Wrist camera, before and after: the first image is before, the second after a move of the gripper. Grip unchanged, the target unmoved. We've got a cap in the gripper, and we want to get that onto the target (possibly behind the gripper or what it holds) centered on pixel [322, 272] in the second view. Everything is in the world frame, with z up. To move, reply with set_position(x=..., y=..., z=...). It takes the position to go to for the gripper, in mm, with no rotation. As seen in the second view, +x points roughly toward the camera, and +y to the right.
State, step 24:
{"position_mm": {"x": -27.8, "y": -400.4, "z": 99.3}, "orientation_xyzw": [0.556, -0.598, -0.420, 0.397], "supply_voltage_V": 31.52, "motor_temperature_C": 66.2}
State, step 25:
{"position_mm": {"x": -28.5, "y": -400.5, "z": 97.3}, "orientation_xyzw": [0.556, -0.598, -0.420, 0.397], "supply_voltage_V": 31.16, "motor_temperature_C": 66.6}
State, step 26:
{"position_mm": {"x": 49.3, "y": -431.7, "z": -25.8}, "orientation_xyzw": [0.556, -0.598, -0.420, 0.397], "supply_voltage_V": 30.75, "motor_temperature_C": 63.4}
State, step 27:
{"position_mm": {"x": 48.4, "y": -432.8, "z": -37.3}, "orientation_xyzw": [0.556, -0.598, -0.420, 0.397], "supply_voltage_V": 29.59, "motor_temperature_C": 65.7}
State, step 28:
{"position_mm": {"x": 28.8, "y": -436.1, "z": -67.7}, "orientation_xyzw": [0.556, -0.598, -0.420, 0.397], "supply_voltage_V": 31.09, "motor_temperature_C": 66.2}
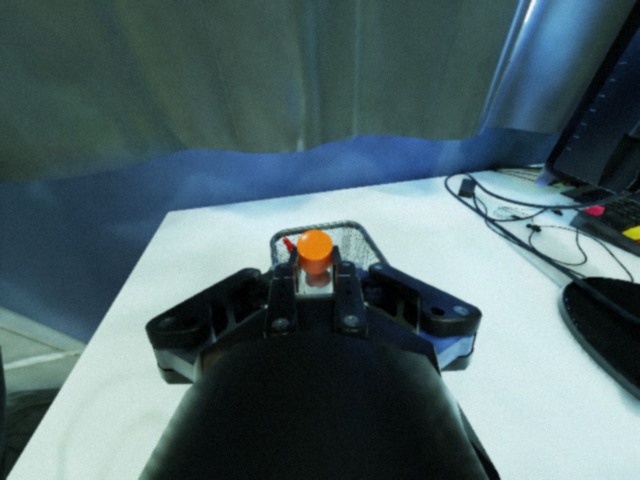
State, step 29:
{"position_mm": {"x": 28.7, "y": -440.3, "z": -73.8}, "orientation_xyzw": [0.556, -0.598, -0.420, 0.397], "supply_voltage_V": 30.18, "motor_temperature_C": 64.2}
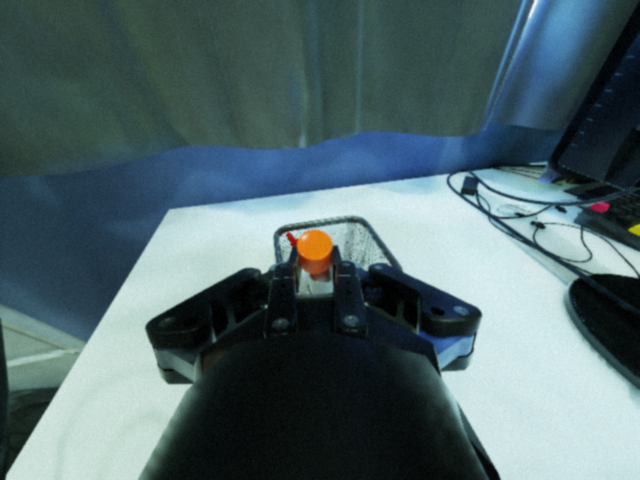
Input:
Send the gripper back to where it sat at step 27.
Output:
set_position(x=48.4, y=-432.8, z=-37.3)
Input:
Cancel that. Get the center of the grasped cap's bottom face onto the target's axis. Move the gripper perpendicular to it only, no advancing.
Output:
set_position(x=36.1, y=-435.0, z=-73.8)
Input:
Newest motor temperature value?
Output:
64.2 C
